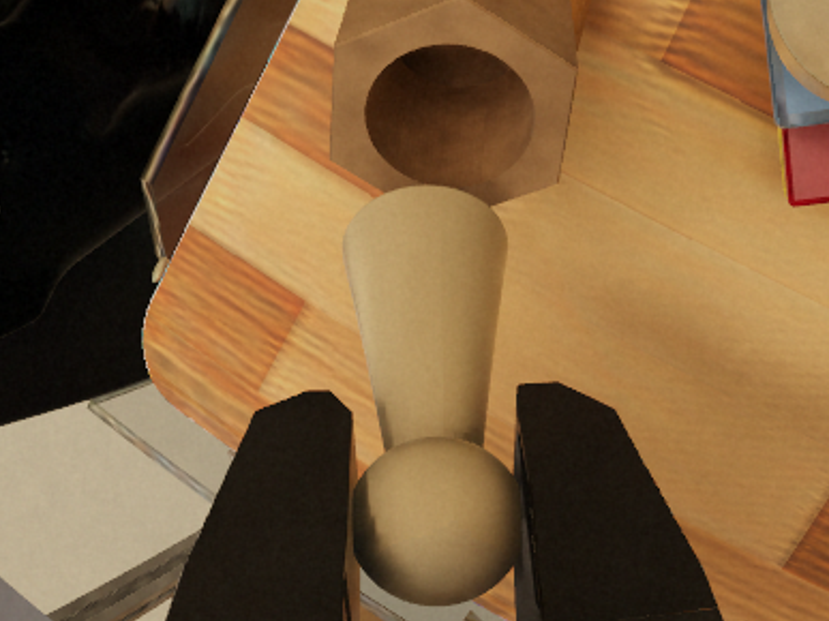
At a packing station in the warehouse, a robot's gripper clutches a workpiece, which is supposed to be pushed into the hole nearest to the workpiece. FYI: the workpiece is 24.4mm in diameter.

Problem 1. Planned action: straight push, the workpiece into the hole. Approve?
No. Tilt the workpiece's tail end 6° left, pivoting on its leading end. Shift the workpiece 1.5 mm right and 10.9 mm closer to the camera. Then push it straight in.
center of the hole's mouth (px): (449, 118)
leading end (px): (425, 247)
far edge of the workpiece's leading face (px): (418, 306)
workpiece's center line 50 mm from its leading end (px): (437, 527)
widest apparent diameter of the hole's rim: 171 px
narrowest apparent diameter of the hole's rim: 143 px
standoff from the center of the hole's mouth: 19.2 mm
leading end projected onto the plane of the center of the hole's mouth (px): (433, 173)
